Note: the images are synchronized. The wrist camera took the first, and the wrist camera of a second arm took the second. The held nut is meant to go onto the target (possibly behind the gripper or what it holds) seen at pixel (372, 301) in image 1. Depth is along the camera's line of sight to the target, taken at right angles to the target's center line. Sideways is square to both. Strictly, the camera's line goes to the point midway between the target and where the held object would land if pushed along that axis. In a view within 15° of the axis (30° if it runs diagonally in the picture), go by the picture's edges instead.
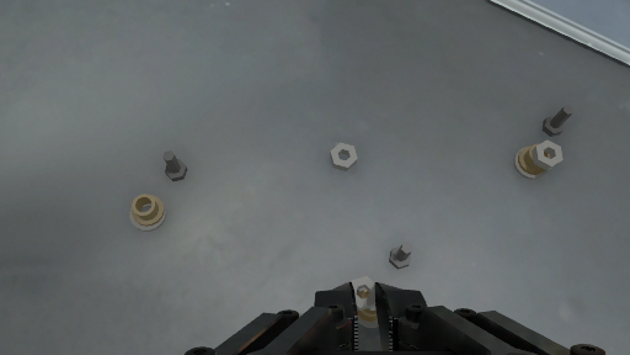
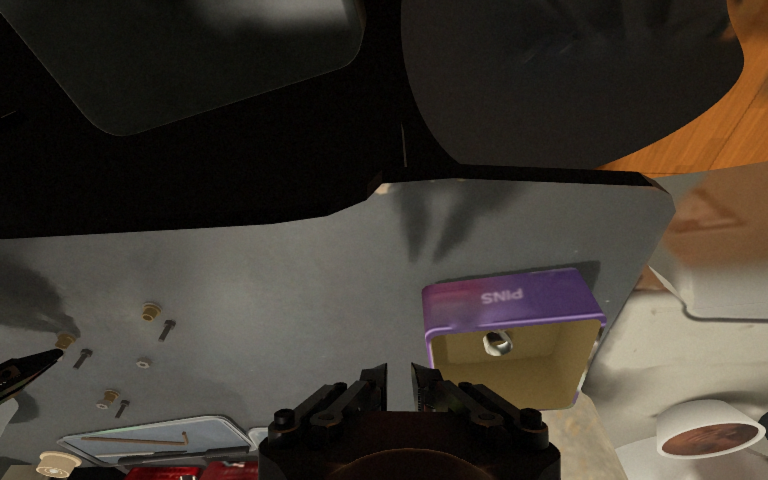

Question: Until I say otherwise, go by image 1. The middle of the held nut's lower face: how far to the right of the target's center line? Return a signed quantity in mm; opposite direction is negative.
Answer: -4.7

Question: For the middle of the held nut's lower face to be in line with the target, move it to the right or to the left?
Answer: Right

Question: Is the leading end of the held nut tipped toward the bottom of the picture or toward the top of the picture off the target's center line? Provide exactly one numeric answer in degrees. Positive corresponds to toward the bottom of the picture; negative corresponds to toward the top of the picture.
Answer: +3.4

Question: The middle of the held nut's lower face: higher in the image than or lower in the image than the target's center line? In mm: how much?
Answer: Higher, 1.5 mm

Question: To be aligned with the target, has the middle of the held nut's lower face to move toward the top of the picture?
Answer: No
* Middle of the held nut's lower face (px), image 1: (362,294)
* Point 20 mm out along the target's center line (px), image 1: (379,293)
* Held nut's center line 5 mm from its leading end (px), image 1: (363,291)
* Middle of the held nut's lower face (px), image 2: (58,352)
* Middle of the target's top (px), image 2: (60,346)
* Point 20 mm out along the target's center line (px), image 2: (45,366)
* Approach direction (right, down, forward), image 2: [0.00, -0.63, 0.77]
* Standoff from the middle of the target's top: 7.7 mm
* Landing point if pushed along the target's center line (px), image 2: (64,344)
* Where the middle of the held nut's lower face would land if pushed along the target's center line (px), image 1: (360,298)
